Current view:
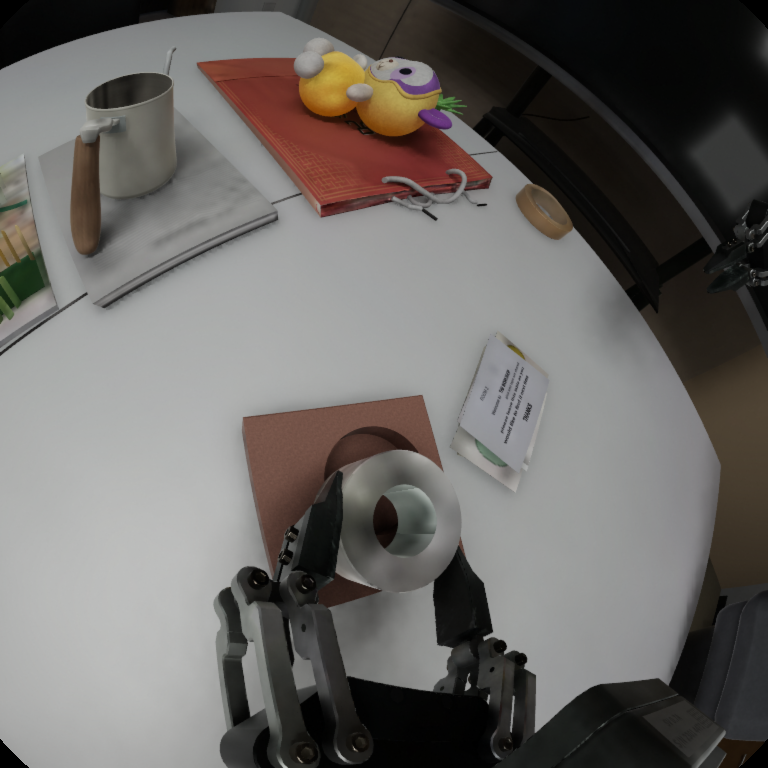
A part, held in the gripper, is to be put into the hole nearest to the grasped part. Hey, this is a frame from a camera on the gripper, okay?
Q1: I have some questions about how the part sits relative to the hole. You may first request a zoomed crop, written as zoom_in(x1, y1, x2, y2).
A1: zoom_in(180, 320, 540, 680)
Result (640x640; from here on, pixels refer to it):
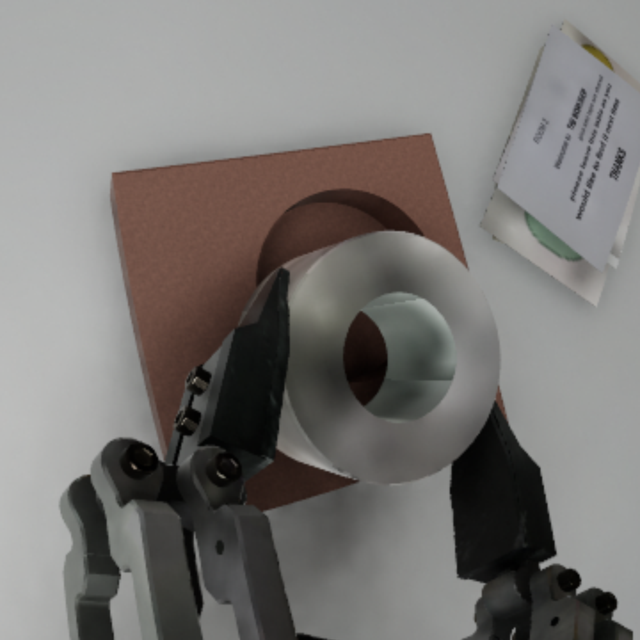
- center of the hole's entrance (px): (353, 283)
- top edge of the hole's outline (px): (334, 188)
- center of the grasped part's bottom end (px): (339, 359)
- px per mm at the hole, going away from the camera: 2.8

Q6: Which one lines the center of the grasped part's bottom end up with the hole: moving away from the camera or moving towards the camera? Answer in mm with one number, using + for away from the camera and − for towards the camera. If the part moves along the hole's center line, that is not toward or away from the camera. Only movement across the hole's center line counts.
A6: 18.9

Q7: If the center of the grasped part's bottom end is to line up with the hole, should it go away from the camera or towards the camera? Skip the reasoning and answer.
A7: away
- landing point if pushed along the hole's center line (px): (312, 359)

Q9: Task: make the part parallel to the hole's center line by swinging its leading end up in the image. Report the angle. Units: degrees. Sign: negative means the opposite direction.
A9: -2
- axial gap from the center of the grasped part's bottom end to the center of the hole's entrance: 24.2 mm
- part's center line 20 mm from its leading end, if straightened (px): (367, 358)
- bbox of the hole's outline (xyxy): [256, 189, 439, 382]

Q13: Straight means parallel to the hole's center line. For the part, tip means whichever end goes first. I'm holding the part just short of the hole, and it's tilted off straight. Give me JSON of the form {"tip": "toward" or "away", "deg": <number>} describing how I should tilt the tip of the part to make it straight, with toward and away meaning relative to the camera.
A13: {"tip": "away", "deg": 7}
